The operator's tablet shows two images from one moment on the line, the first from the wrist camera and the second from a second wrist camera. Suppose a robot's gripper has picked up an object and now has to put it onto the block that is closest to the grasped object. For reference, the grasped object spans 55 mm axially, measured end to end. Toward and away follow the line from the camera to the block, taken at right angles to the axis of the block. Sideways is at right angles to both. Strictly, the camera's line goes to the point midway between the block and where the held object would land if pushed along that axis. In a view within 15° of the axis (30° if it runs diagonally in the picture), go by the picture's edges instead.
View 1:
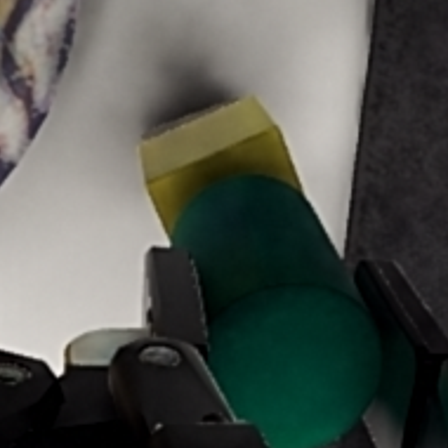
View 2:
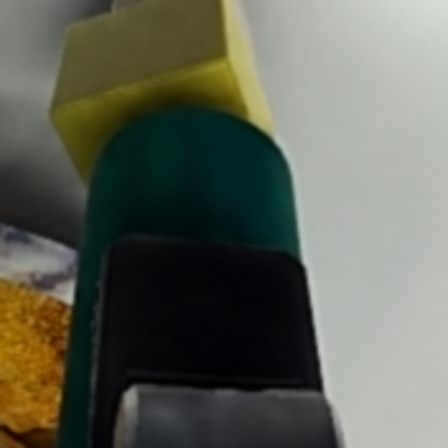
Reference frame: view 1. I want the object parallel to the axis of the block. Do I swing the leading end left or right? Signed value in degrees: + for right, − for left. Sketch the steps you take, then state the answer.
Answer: Leading end at (246, 245)
50 mm back along its center line: (285, 364)
If it were straight, that would be at (305, 358)
The difference has a component of 21.3 px left
At about 6.46 px/mm, that's 21.3 / 6.46 = 3.3 mm
Its tail end leans asin(3.3 / 50) = 4° that way, so its leading end points right
Answer: -4

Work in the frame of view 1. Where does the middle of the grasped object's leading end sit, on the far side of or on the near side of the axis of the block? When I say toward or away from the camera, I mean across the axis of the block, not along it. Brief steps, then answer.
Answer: View 1: leading end at (246, 245), block at (237, 217)
View 2: leading end at (191, 188), block at (169, 164)
Let g be the gap along the axis, d the offset away from view 1's camera, and s the offset to the right in view 1
s ≈ -1.1 mm
In view 1 it looks 5.8 mm out along the axis: 0.37 g + 0.93 d + 0.01 s = 5.8
In view 2 it looks 3.5 mm out along the axis: 0.57 g - 0.39 d - 0.72 s = 3.5
Solving: g = 7.1 mm, d = 3.4 mm
Answer: Far side

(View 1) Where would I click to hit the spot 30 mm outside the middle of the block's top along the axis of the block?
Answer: (267, 272)

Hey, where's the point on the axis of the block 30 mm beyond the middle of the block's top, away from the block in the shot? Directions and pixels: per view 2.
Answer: (163, 296)

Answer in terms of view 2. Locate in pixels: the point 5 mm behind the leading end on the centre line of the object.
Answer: (192, 210)

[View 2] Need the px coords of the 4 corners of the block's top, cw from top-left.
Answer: (45, 112), (231, 58), (285, 211), (115, 254)

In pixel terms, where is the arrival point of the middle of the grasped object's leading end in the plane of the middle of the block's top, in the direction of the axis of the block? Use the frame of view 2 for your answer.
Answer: (191, 161)

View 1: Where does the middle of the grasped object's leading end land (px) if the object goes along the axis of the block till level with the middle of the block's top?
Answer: (239, 233)

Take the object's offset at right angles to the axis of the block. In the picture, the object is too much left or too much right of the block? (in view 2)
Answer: Too much right

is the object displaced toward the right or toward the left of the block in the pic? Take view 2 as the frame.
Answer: toward the right
